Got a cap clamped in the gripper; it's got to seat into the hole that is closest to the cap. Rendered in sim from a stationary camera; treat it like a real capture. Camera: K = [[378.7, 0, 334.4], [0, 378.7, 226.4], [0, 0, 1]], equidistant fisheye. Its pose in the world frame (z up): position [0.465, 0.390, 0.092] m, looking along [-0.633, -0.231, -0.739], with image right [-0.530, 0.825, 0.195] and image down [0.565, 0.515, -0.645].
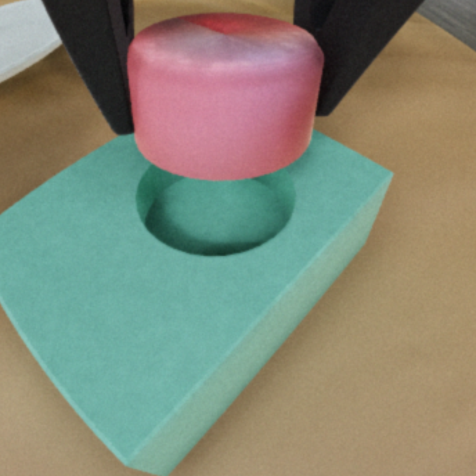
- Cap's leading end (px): (222, 124)
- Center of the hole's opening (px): (215, 189)
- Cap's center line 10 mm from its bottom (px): (223, 73)
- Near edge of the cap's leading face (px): (224, 181)
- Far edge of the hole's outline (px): (214, 139)
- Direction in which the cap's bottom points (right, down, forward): [-0.18, 0.69, 0.70]
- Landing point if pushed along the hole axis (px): (222, 188)
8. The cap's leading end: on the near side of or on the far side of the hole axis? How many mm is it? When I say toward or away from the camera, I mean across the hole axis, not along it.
Far side, 0.4 mm
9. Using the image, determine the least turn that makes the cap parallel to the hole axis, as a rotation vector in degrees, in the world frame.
[-3, 3, 0]
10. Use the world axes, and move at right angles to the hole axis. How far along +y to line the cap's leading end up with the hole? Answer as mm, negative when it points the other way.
-0.8
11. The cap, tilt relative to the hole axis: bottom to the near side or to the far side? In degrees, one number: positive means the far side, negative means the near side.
-4
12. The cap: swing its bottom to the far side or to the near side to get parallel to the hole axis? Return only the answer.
Far side
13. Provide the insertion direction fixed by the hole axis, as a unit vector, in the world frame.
[0.00, 0.00, -1.00]
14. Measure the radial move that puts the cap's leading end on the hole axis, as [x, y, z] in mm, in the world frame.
[1.5, -0.8, 0.0]
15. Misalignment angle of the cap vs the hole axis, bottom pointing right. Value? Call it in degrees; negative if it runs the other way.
0
